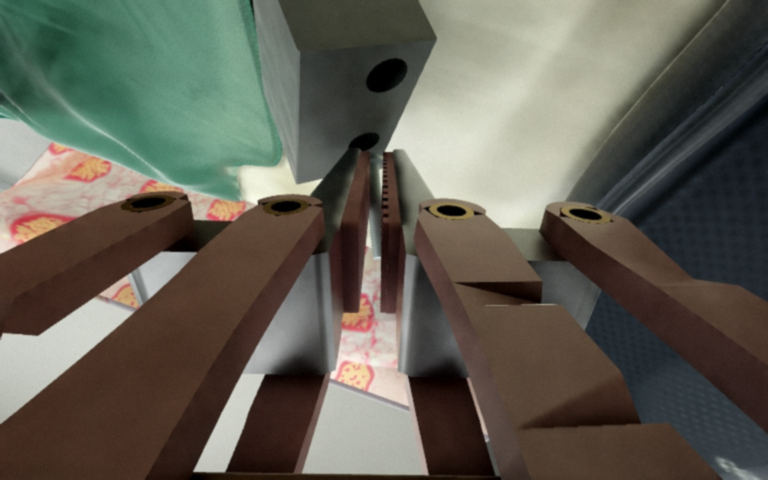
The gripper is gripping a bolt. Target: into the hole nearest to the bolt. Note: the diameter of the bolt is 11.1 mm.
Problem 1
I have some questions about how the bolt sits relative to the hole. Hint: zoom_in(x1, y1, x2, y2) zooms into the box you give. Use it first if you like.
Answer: zoom_in(300, 120, 470, 290)
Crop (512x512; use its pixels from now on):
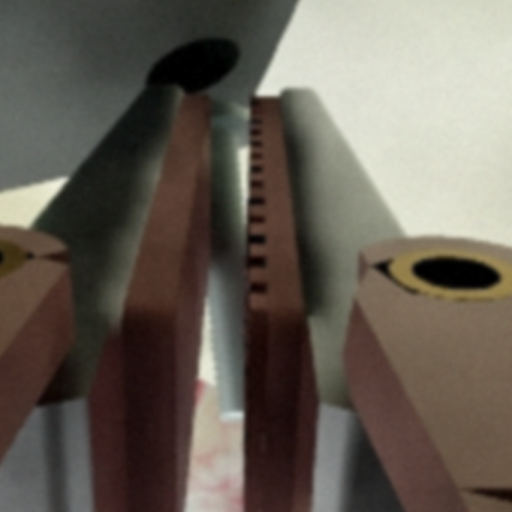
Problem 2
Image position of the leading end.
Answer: (209, 110)
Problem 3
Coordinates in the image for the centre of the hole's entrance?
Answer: (193, 69)
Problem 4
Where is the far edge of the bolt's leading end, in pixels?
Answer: (216, 128)
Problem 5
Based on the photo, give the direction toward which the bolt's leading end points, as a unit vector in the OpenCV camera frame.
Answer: [-0.12, -0.97, 0.20]
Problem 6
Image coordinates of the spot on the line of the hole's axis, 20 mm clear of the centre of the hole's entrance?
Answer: (254, 217)
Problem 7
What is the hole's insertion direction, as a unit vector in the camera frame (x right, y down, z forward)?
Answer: [-0.36, -0.91, 0.20]
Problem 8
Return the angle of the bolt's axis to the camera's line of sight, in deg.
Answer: 64
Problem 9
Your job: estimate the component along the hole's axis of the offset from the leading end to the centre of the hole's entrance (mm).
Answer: 4.6
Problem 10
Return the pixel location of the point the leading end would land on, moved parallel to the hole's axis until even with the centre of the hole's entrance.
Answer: (196, 78)
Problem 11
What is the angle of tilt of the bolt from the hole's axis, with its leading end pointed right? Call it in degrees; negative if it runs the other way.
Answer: 15
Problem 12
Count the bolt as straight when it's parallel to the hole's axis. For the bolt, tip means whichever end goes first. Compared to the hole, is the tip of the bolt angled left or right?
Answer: Right.
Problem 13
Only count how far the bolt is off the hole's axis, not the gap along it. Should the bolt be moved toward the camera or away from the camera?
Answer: toward the camera
